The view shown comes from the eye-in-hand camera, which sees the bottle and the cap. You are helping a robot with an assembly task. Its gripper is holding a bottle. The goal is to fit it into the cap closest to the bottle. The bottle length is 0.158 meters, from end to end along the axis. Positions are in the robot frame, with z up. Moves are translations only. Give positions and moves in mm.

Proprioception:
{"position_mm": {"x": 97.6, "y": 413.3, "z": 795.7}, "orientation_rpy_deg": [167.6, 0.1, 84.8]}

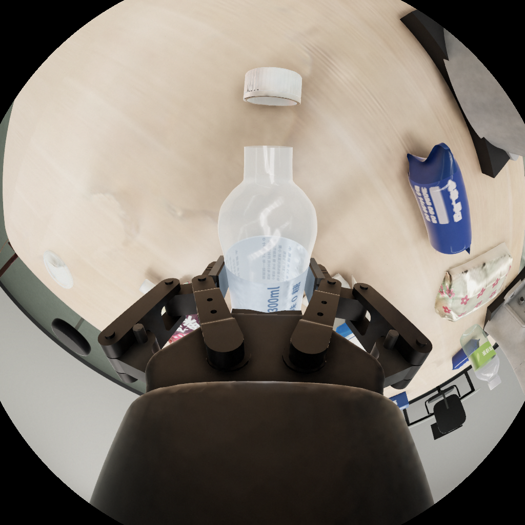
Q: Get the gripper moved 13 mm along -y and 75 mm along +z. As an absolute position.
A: {"x": 97.6, "y": 400.3, "z": 870.7}
